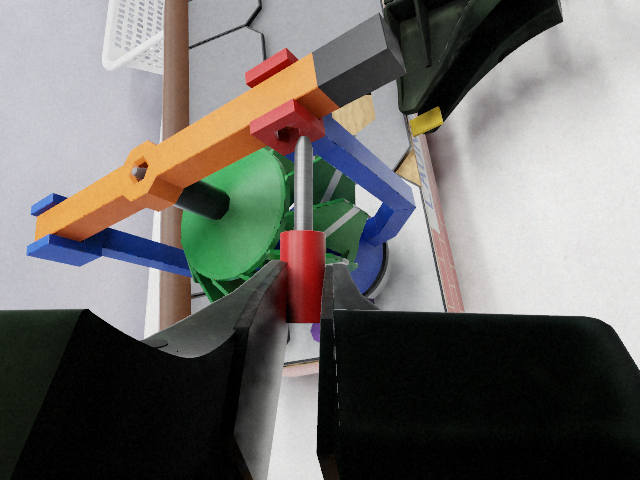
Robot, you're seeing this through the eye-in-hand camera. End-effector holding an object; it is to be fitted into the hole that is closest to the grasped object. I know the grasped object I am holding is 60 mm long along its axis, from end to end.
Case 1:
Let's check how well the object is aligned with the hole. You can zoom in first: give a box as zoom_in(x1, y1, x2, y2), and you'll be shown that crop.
zoom_in(250, 110, 370, 230)
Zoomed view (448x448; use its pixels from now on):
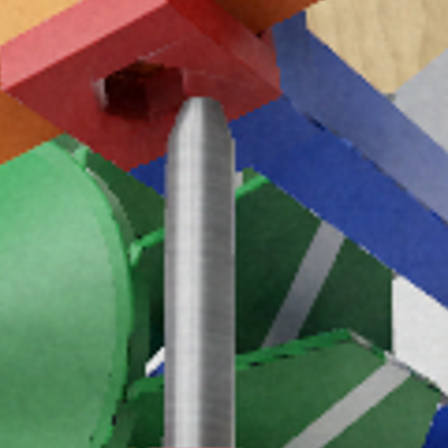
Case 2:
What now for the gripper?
Swing the object's tail end 8° right and 14° to the near side, pivoting on its leading end. Move the object 4.9 mm left. Then slide it straight in.
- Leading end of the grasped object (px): (201, 101)
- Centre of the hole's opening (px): (143, 94)
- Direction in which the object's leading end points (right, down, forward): [0.00, -0.99, 0.14]
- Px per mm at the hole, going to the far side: 6.6
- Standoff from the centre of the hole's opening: 1.9 mm
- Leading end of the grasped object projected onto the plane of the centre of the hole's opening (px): (198, 83)
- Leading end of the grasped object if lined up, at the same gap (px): (146, 112)
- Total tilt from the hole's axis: 16°
